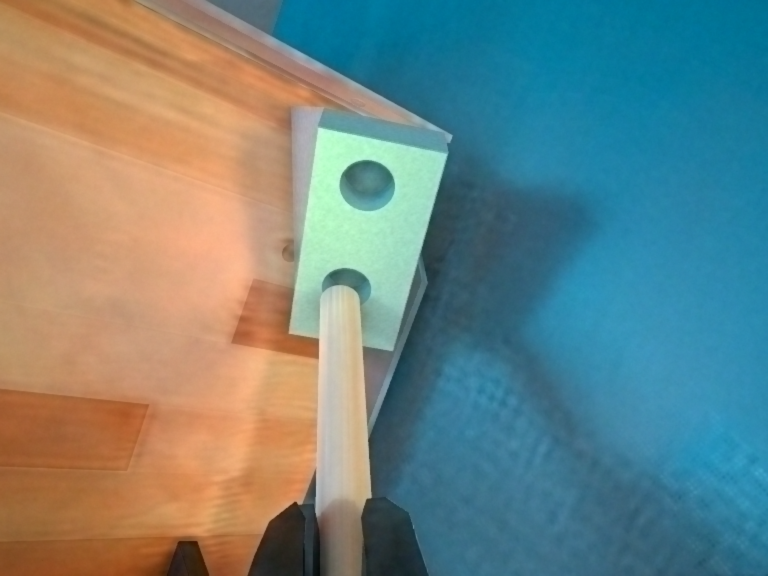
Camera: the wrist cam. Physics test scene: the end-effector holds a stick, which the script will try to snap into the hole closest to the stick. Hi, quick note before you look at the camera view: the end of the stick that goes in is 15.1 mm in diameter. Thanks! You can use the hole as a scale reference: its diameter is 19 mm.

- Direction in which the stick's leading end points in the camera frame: [-0.06, -0.62, 0.78]
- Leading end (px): [339, 299]
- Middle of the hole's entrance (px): [346, 288]
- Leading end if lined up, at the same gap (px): [346, 291]
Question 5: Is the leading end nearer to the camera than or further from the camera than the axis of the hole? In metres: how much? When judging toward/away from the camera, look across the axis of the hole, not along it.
Further, 0.0043 m
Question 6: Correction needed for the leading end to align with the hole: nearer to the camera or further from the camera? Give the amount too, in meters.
Nearer, 0.0043 m
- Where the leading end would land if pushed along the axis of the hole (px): [340, 297]
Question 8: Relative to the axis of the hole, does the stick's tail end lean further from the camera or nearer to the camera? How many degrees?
Further, 4°
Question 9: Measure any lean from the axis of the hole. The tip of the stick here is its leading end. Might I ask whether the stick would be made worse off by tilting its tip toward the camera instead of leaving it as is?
Yes
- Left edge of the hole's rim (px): [321, 285]
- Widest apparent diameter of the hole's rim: 50 px
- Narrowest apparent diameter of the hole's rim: 40 px
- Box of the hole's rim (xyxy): [321, 268, 371, 308]
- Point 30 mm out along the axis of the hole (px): [339, 338]
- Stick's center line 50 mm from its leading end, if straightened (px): [326, 392]
